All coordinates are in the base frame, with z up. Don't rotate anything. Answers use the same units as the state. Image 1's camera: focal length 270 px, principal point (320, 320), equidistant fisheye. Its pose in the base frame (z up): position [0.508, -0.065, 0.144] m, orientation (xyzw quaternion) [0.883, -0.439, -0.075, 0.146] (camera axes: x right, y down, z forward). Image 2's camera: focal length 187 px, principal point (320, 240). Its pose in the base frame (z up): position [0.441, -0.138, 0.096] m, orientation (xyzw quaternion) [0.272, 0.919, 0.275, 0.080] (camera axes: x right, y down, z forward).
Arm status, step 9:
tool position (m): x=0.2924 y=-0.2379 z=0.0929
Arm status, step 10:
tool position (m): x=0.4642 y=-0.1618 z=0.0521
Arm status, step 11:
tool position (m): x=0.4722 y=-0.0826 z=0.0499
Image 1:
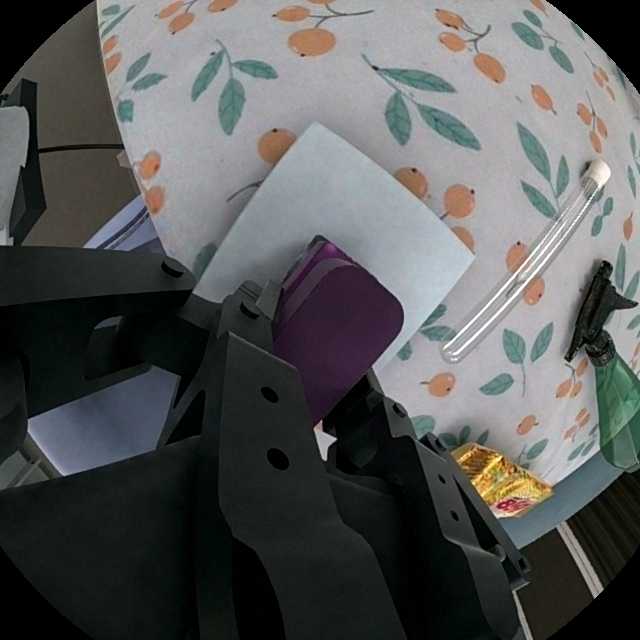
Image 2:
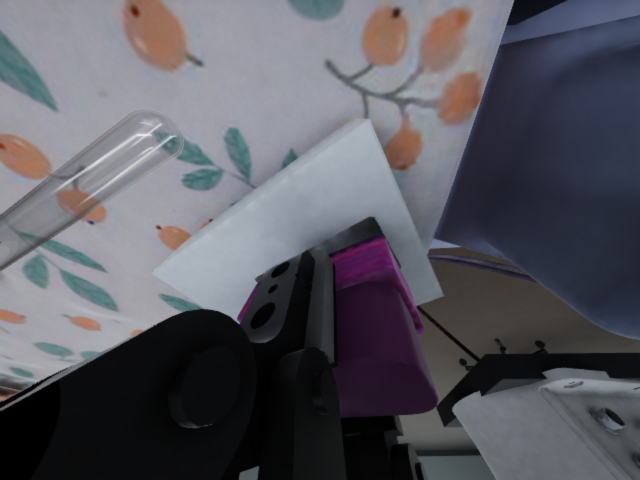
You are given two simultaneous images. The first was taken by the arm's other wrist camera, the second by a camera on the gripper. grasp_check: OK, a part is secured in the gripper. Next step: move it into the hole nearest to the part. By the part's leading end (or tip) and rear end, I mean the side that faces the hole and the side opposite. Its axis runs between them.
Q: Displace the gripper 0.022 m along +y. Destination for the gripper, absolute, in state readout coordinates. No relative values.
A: x=0.4722 y=-0.0606 z=0.0499

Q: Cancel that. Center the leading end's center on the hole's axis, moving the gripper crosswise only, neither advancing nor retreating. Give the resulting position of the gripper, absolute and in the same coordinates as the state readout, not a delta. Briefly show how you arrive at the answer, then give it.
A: Now at x=0.4722 y=-0.0826 z=0.0499
Move by x=0.0005 y=0.0002 z=0.0000
x: 0.4722 + 0.0005 = 0.4727
y: -0.0826 + 0.0002 = -0.0824
z: 0.0499 + 0.0000 = 0.0499
Answer: x=0.4727 y=-0.0824 z=0.0499
